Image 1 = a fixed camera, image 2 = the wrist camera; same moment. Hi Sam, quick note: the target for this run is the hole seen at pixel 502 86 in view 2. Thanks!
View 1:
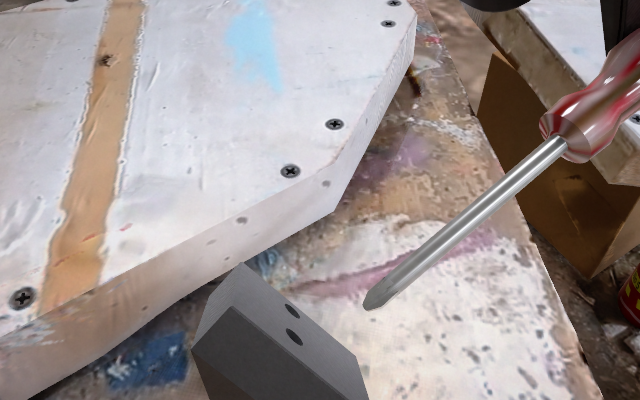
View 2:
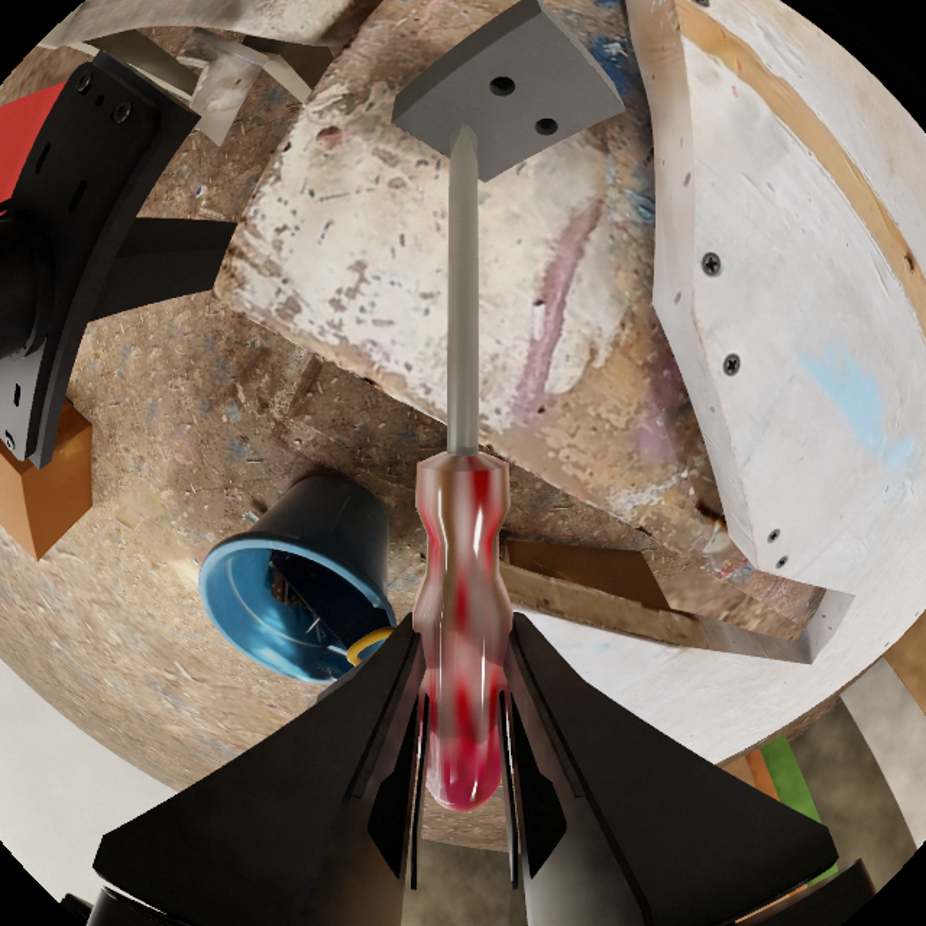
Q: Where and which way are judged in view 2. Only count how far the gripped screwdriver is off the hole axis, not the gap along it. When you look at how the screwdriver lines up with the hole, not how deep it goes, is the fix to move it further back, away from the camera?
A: Yes
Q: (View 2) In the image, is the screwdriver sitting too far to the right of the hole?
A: No
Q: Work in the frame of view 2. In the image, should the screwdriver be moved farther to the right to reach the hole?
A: Yes
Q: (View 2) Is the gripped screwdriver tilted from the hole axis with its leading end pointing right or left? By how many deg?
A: 2° right
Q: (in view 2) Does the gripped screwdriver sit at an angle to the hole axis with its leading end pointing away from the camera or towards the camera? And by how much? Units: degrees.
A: 14° towards
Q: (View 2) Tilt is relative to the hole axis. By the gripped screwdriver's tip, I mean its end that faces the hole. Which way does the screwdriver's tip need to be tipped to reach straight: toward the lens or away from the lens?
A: Away from the lens, by 14°.
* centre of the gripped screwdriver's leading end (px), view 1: (364,308)
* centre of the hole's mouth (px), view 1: (294,336)
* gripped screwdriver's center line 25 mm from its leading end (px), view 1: (434,249)
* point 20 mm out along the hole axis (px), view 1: (342,285)
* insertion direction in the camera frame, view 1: [-0.67, 0.73, 0.08]
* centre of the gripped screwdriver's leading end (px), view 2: (463,126)
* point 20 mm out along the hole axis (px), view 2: (507,129)
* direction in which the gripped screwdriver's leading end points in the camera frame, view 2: [0.00, -0.99, -0.14]
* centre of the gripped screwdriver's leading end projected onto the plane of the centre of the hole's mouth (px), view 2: (462,83)
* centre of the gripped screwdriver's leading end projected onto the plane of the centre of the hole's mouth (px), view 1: (312,363)
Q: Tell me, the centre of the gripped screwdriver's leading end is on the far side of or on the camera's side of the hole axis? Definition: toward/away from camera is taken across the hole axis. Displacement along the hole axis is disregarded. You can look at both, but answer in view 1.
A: camera's side
